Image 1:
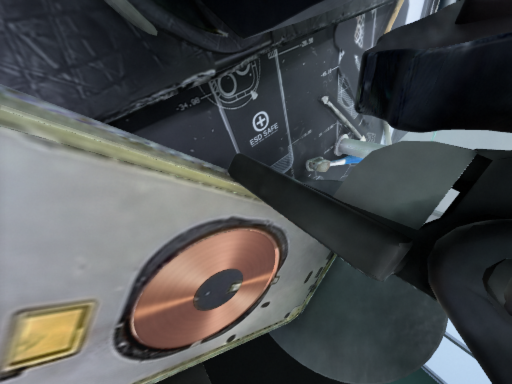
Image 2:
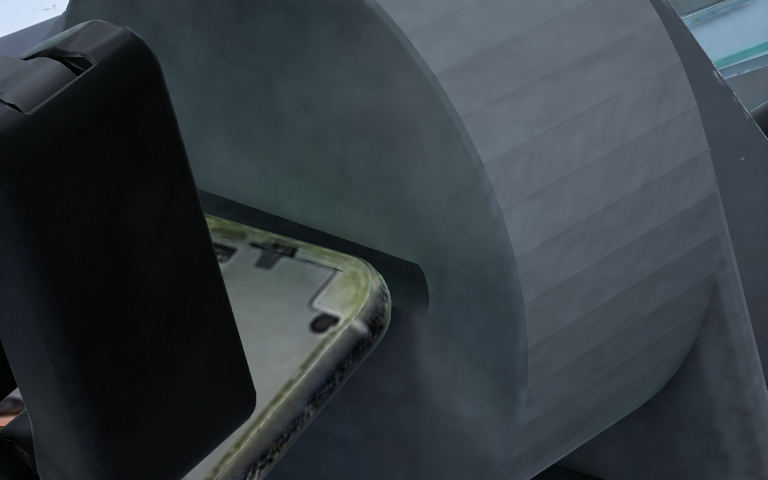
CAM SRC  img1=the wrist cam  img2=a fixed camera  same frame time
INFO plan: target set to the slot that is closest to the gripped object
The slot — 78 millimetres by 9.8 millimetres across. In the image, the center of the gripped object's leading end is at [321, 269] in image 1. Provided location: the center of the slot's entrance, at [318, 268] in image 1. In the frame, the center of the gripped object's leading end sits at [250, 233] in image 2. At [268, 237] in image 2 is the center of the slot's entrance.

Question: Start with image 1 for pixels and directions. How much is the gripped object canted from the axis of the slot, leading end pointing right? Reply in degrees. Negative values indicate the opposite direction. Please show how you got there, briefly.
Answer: Leading end at [321, 269]
50 mm back along its center line: [267, 276]
If it were straight, that would be at [301, 298]
The difference has a component of 36.4 px left
At about 2.35 px/mm, that's 36.4 / 2.35 = 15.5 mm
Its tail end leans asin(15.5 / 50) = 18° that way, so its leading end points right
Answer: 18
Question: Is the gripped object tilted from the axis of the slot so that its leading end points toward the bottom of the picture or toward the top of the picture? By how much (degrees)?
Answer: 6° down
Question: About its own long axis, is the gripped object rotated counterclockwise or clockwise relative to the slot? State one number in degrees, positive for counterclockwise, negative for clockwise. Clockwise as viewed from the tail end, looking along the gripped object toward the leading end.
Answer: -1
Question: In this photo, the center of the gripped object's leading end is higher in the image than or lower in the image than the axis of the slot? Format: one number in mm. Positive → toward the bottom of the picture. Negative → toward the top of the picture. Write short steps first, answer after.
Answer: Leading end at [321, 269], slot at [318, 268]
Gap along the axis ≈ 2.7 mm
Pushed straight in, it lands at [321, 268]
Its miss has a component of 0.8 px toward the top of the picture
Scale that way ≈ 1.64 px/mm
Offset = 0.8 / 1.64 = 0.5 mm
Answer: -0.5
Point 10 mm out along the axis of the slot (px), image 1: [316, 272]
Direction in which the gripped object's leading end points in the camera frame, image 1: [0.73, 0.23, 0.65]
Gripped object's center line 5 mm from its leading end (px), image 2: [232, 252]
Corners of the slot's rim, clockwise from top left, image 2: [124, 163], [425, 266], [431, 320], [133, 211]
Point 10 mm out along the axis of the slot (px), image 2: [225, 258]
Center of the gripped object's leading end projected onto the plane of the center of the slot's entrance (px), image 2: [261, 227]
